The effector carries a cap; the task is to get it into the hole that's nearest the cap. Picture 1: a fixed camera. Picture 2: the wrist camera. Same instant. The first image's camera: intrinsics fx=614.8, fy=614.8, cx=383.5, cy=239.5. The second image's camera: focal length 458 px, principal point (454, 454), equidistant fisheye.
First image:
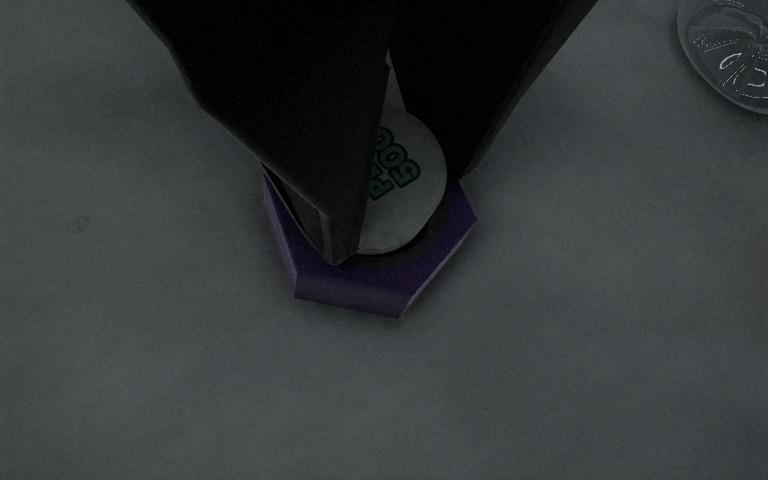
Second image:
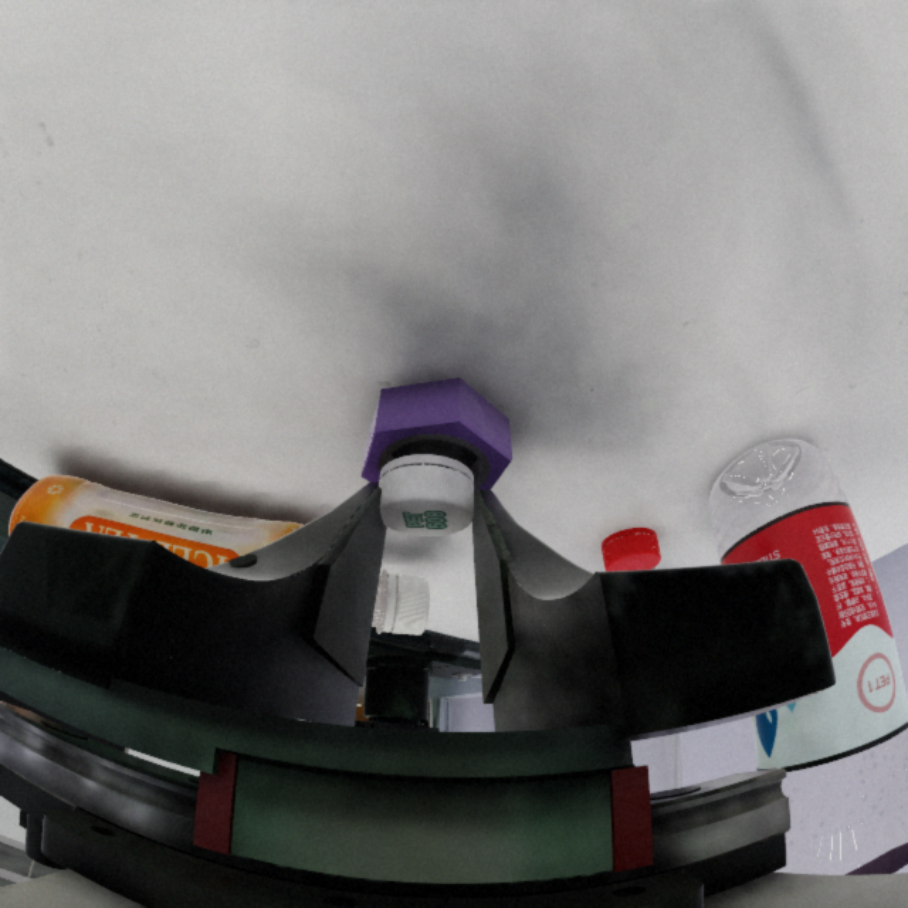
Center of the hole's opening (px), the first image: (372, 195)
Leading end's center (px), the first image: (366, 191)
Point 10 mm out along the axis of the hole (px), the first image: (378, 174)
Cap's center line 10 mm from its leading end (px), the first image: (375, 172)
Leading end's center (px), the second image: (426, 478)
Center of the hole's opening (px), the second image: (434, 469)
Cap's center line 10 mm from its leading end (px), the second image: (425, 506)
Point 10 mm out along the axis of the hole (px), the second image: (432, 495)
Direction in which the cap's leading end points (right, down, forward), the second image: [0.01, -0.85, 0.52]
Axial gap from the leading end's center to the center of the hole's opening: 3.7 mm
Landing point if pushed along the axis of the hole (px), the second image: (427, 469)
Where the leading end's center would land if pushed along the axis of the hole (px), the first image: (363, 199)
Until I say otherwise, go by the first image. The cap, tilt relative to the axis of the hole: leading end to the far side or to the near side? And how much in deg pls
Far side, 4°
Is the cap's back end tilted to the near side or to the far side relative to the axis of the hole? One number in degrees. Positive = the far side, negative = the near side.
-4
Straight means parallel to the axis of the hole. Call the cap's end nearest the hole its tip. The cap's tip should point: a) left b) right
b
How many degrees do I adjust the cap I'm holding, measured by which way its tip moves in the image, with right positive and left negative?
5°
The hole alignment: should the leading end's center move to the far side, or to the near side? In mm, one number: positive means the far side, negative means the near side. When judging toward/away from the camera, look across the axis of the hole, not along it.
1.4
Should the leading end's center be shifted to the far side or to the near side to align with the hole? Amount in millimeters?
Far side, 1.4 mm
